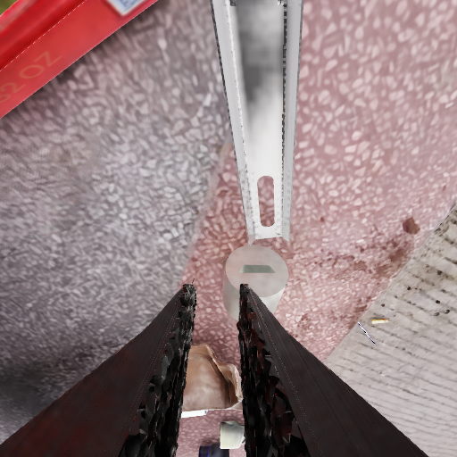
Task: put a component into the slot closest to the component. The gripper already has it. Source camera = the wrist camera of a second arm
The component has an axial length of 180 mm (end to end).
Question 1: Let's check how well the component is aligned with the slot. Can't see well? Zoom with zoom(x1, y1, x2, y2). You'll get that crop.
zoom(170, 130, 360, 320)
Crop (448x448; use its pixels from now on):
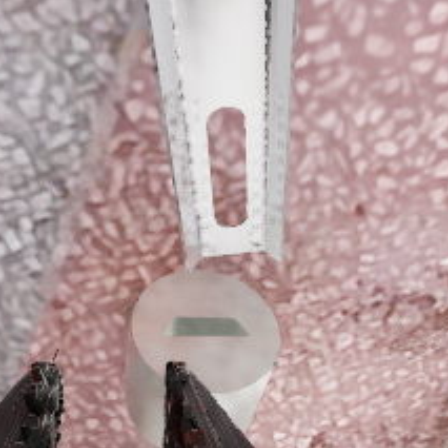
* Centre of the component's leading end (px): [232, 259]
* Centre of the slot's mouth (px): [205, 326]
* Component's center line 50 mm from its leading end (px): [223, 75]
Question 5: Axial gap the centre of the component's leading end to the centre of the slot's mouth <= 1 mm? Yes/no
No
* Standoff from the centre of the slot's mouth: 26.2 mm
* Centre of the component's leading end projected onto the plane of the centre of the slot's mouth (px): [215, 325]
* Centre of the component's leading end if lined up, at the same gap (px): [221, 260]
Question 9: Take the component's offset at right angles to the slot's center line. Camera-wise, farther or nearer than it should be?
Farther
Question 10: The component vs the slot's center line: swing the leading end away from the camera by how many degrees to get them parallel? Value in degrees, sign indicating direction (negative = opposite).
-8
